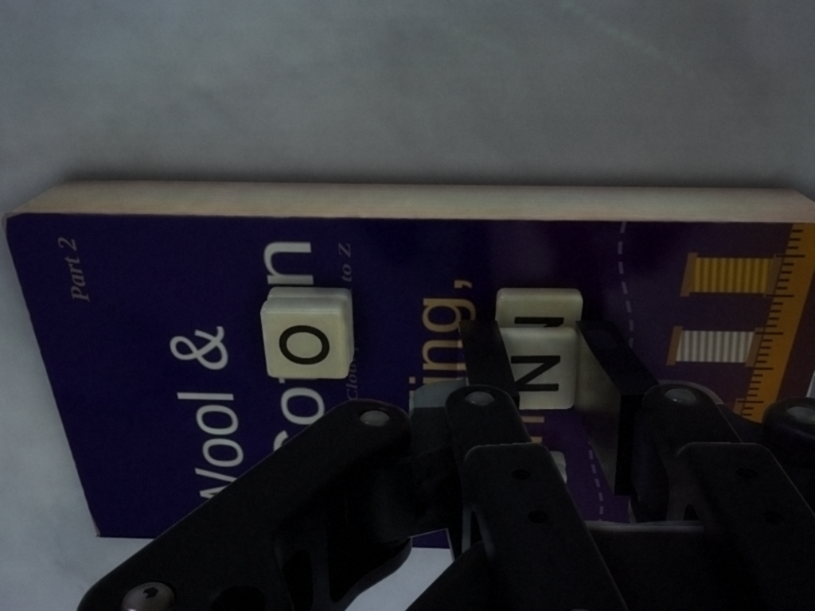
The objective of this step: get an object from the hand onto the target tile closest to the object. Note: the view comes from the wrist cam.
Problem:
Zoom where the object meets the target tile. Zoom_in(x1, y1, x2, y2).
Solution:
zoom_in(400, 210, 640, 450)
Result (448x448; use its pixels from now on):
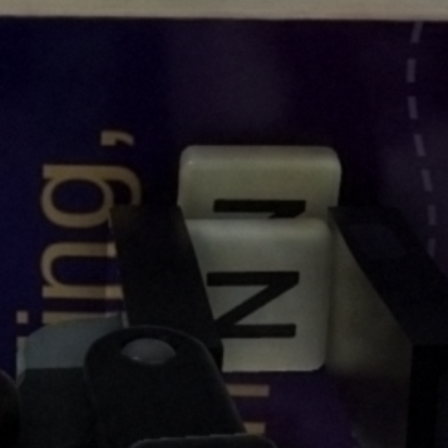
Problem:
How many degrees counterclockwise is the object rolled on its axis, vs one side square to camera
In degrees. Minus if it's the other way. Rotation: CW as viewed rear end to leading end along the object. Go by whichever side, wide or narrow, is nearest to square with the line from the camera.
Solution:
-20
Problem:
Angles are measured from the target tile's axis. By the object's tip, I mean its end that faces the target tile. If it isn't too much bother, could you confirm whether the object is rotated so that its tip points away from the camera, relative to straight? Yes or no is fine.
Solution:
Yes
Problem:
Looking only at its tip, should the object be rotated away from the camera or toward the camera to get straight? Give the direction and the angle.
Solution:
Toward the camera, 9°
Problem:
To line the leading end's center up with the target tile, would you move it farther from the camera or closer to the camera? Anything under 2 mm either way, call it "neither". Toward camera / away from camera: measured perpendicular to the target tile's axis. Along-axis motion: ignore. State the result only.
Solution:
closer
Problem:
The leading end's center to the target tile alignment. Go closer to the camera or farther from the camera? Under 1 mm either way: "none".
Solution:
closer
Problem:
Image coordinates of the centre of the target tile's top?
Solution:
(257, 229)
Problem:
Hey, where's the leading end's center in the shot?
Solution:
(246, 289)
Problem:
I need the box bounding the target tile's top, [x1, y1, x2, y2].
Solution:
[174, 160, 345, 295]
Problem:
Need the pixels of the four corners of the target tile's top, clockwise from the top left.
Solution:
(182, 160), (345, 162), (328, 295), (174, 293)
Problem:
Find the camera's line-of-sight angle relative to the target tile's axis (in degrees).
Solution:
33°
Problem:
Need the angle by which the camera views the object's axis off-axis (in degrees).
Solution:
26°
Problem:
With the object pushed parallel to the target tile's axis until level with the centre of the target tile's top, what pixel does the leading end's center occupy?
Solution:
(244, 279)
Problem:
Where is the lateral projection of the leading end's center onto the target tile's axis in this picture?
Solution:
(259, 239)
